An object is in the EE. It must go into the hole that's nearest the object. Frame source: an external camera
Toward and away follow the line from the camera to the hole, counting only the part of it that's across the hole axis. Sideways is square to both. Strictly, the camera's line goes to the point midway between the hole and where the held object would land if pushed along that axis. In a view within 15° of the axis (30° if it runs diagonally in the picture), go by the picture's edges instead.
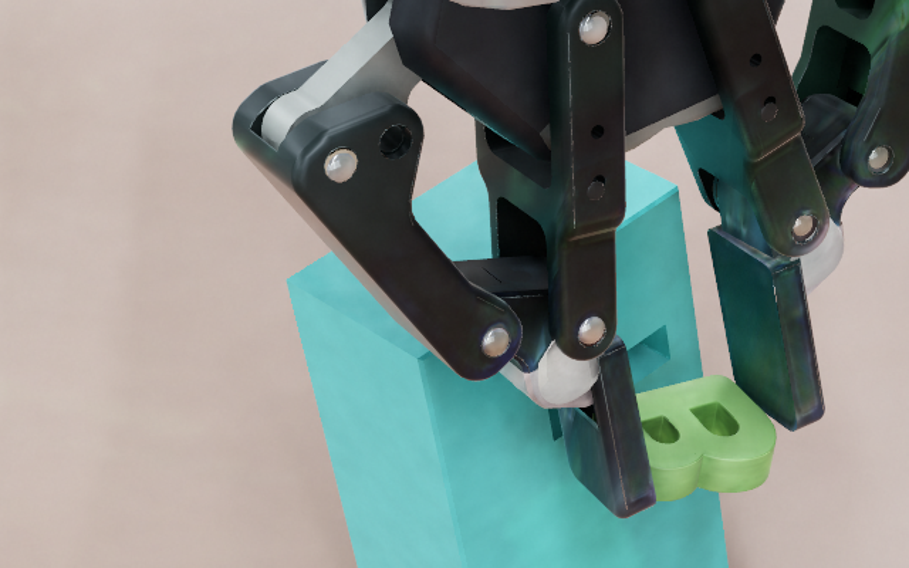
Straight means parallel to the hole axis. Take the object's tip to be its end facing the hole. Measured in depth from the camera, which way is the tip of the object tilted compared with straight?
Away from the camera

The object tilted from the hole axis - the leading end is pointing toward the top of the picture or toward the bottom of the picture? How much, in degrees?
up, 15 deg

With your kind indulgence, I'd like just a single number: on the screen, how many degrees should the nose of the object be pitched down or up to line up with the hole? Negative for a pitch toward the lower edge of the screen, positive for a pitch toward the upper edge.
-15°

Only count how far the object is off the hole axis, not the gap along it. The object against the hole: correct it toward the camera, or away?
away

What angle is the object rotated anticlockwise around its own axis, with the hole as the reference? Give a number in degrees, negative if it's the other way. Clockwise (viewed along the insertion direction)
-13

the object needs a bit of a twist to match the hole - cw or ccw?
ccw

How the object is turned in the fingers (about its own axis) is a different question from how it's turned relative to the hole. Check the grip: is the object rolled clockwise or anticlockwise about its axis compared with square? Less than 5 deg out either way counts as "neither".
clockwise

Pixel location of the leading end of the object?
(653, 404)

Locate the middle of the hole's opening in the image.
(610, 382)

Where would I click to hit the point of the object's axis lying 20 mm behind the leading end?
(708, 466)

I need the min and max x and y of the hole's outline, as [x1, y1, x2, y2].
[547, 323, 670, 441]

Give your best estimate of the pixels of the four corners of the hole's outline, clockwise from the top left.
(547, 406), (665, 323), (670, 359), (553, 441)

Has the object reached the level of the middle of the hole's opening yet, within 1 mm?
no

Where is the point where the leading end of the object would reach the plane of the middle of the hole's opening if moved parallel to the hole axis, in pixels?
(606, 377)
